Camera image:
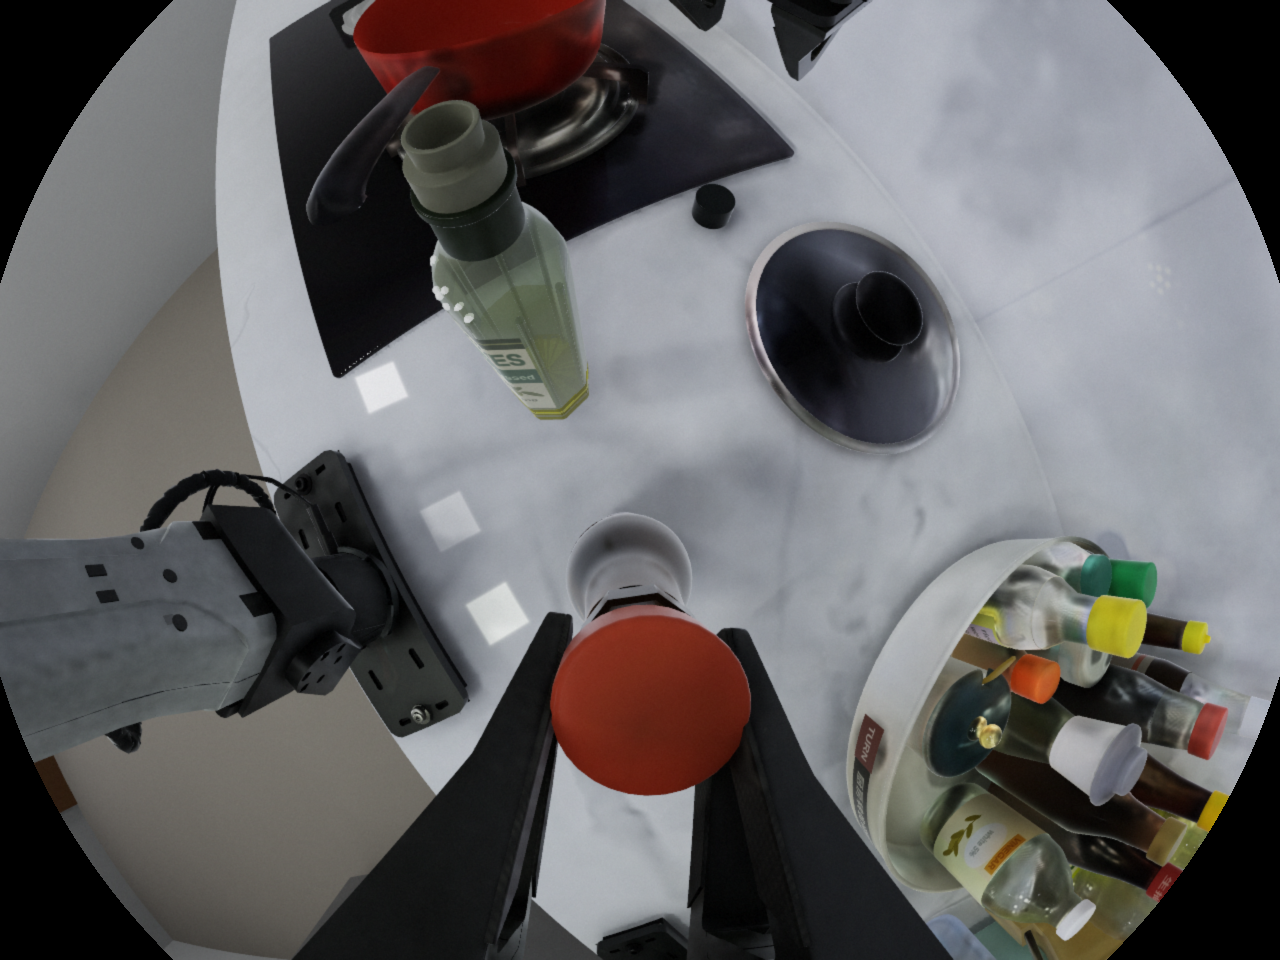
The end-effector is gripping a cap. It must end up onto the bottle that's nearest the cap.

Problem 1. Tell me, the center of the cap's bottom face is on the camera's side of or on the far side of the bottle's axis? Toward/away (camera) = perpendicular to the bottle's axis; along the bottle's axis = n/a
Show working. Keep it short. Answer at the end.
Leading end at [644, 686], bottle at [641, 653]
Gap along the axis ≈ 11.0 mm
Pushed straight on, it lands at [641, 665]
Its miss has a component of 12.5 px away from the camera
Scale that way ≈ 4.71 px/mm
Offset = 12.5 / 4.71 = 2.7 mm
Final answer: Far side
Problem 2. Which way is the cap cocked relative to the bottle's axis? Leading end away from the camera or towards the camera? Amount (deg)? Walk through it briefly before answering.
If it were straight, the cap would be seen about 22° from end-on
It's seen about 19° from end-on
Its back end leans 22 - 19 = 3° towards the camera, so its leading end points away from the camera
Final answer: Away, 3°
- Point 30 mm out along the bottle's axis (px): [653, 719]
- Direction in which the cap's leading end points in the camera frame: [-0.09, 0.12, 0.99]
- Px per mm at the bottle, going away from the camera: 4.8
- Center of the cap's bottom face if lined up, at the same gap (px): [644, 672]
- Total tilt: 4°
